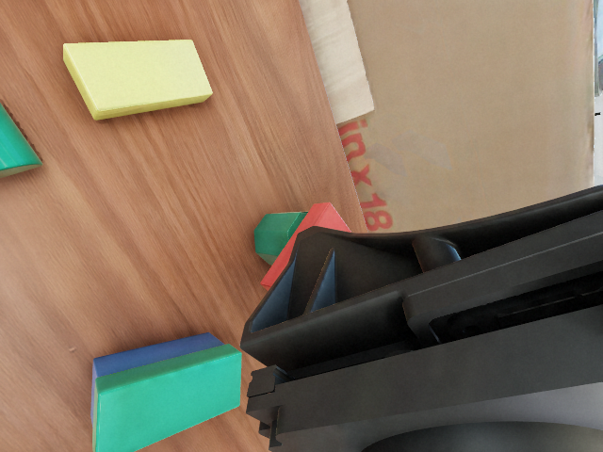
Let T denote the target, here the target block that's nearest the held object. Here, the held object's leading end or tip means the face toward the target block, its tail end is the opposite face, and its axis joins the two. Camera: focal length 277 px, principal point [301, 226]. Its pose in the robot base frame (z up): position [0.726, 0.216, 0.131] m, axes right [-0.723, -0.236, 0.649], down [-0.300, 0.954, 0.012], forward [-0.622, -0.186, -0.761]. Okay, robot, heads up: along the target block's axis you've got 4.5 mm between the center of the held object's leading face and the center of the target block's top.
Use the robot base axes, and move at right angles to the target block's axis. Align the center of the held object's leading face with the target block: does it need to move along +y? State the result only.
no
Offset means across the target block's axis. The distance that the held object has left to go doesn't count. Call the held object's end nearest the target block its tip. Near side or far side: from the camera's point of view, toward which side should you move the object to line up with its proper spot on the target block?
Far side
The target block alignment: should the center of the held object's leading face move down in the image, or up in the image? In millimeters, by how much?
up, 9.6 mm
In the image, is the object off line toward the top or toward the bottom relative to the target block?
Toward the bottom
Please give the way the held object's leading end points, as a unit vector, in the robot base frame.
[0.01, 0.01, -1.00]
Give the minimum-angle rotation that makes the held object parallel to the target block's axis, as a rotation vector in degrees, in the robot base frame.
[-1, 0, 0]
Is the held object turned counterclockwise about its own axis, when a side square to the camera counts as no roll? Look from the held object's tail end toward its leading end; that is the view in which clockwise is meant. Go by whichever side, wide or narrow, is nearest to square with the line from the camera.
no
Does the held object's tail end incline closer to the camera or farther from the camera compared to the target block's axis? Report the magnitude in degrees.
0 degrees
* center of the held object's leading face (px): [302, 255]
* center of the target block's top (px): [311, 240]
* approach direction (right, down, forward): [-0.65, -0.01, 0.76]
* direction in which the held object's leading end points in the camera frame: [-0.66, 0.00, 0.75]
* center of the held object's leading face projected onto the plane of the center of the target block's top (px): [297, 254]
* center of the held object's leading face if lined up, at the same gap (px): [316, 241]
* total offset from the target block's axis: 14.2 mm
